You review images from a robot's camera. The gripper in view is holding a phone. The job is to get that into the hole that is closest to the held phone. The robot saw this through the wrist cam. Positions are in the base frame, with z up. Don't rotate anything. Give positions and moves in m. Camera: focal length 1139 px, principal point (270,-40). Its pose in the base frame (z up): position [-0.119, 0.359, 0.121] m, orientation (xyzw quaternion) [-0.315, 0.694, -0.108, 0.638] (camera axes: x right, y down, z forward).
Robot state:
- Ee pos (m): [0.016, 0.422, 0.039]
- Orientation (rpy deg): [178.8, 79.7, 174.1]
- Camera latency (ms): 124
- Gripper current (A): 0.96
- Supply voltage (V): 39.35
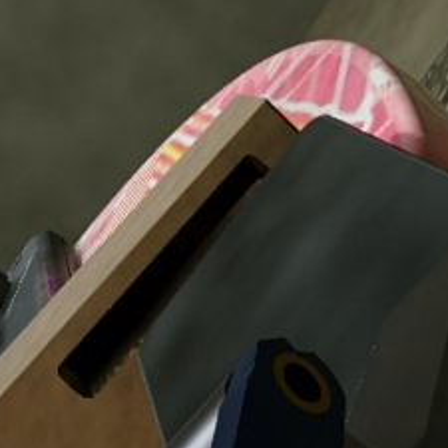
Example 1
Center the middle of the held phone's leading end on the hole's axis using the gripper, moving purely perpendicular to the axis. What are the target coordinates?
[0.008, 0.439, 0.040]
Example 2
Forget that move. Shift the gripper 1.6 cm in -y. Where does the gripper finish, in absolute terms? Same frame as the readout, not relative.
[0.016, 0.406, 0.039]
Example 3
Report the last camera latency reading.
124 ms
